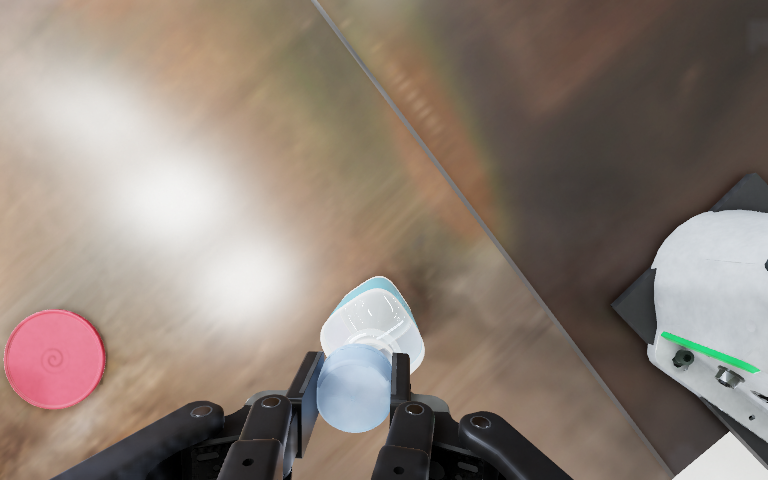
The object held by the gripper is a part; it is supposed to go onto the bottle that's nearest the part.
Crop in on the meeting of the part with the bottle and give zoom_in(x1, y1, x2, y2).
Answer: zoom_in(280, 300, 440, 460)
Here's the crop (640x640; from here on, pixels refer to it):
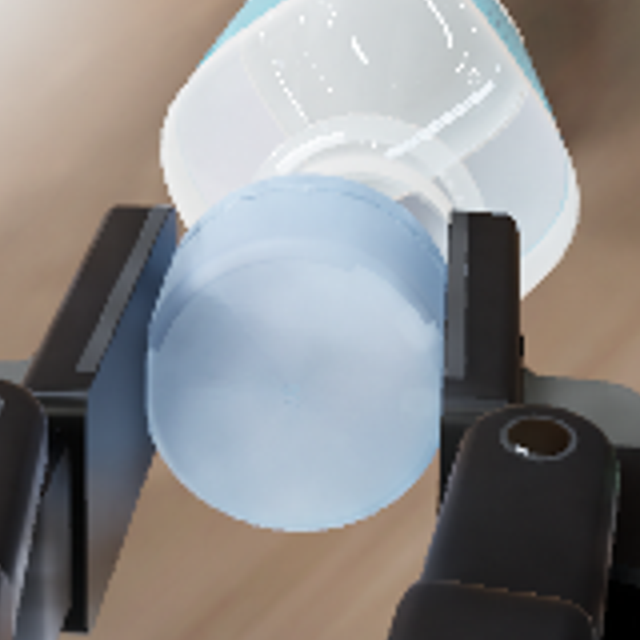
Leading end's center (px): (309, 309)
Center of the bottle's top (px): (357, 285)
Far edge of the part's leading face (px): (289, 443)
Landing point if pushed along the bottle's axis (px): (319, 258)
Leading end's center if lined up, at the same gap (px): (351, 339)
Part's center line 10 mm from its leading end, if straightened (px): (303, 345)
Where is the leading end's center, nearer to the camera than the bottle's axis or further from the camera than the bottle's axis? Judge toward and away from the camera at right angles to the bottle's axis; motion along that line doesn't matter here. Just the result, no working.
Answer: Nearer
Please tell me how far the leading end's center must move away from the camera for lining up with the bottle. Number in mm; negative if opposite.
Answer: 2.5
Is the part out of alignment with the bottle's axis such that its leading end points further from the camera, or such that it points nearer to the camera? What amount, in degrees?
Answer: Nearer, 9°
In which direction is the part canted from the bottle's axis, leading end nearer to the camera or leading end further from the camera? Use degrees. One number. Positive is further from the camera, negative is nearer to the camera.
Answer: -9
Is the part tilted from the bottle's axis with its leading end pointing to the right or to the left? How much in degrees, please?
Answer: 0°
